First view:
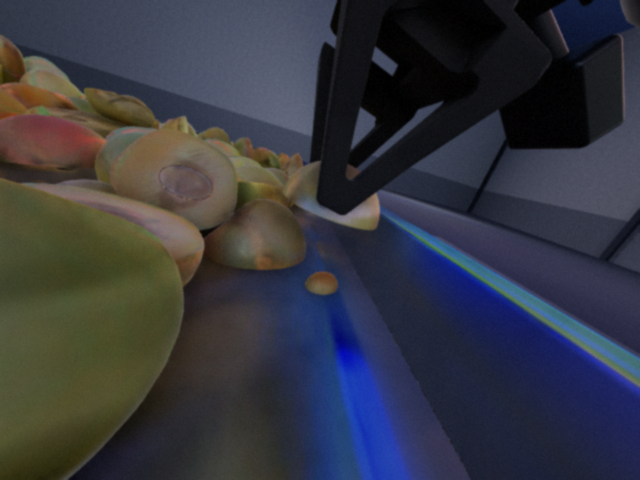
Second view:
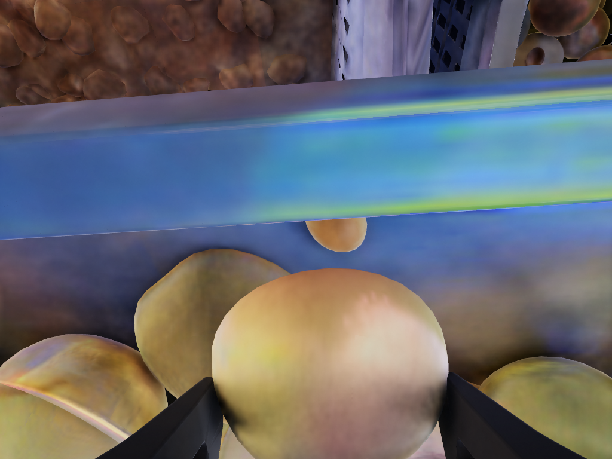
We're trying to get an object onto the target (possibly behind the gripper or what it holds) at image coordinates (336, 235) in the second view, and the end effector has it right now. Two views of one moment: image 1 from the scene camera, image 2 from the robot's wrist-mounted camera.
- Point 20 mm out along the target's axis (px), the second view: (340, 280)
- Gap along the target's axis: 40.0 mm
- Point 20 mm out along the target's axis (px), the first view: (334, 245)
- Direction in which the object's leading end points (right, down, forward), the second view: [0.01, -0.51, 0.86]

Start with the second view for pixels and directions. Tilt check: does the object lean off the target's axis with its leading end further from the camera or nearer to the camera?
Further

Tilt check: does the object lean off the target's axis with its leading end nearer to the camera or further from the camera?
Further
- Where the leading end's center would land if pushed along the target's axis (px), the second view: (324, 257)
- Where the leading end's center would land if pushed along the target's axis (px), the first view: (312, 268)
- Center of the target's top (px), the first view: (325, 274)
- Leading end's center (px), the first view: (329, 209)
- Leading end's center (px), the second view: (329, 361)
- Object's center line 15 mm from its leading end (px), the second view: (332, 415)

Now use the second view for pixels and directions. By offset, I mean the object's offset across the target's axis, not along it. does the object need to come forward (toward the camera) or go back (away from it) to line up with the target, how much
forward, 8.1 mm

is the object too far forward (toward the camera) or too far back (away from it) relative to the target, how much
too far back, 8.1 mm

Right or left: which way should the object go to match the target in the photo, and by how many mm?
Right, 4.3 mm

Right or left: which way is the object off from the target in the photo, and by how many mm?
Left, 4.3 mm
